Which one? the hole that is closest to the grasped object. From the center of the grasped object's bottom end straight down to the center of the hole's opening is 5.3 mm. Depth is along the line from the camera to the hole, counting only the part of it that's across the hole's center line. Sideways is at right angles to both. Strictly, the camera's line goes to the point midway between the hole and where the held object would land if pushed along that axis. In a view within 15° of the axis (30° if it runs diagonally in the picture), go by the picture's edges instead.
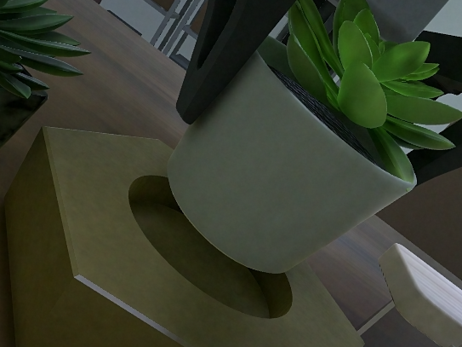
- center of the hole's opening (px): [213, 239]
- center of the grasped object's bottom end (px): [230, 210]
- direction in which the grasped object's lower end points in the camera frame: [-0.56, 0.63, 0.54]
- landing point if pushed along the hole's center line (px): [222, 221]
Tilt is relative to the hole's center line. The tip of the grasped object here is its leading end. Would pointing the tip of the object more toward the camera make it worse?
No
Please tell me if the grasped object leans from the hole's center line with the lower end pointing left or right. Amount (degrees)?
left, 4.0°
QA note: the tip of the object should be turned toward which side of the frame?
Right
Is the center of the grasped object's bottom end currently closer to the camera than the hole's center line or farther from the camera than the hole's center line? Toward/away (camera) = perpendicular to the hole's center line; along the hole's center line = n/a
farther
